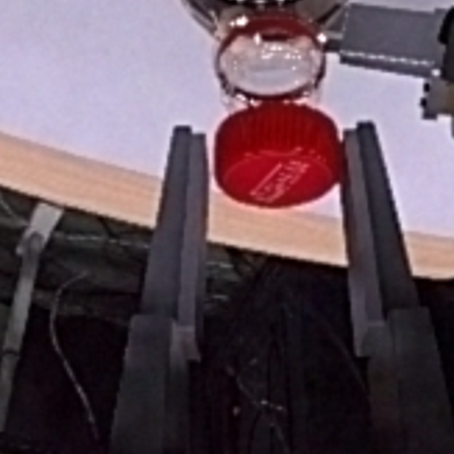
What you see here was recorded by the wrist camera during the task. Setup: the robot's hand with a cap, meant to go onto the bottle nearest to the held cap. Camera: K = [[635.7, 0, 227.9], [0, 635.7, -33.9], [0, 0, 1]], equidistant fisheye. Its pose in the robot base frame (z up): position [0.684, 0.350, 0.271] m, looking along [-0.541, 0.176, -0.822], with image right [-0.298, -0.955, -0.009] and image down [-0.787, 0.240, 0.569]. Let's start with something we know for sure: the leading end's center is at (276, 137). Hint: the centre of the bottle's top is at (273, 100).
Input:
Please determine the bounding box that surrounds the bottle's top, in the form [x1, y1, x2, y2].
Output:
[223, 65, 321, 131]

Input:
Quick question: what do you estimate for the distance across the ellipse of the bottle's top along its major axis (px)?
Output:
98

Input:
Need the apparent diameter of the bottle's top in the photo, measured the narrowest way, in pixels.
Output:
66

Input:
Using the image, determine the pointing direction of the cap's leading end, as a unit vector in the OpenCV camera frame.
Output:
[0.02, -0.65, 0.76]

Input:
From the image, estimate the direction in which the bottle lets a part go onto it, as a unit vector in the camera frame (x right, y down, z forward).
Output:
[0.01, -0.57, 0.82]

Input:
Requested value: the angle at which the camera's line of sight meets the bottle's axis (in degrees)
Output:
47

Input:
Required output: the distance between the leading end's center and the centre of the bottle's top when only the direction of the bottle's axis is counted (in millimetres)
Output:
14.0

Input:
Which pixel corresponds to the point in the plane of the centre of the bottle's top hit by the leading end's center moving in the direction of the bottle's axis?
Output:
(274, 95)

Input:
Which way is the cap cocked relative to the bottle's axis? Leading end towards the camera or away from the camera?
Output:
towards

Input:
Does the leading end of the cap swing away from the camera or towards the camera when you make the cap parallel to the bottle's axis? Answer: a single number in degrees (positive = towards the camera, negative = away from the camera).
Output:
-6

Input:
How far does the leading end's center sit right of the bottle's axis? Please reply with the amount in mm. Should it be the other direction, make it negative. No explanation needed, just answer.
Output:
0.3

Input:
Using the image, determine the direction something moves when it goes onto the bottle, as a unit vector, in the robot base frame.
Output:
[0.00, 0.00, -1.00]

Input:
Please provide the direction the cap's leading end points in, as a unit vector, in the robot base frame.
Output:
[0.09, -0.04, -0.99]

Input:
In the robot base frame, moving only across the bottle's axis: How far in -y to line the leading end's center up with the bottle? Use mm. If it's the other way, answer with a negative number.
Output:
-0.7
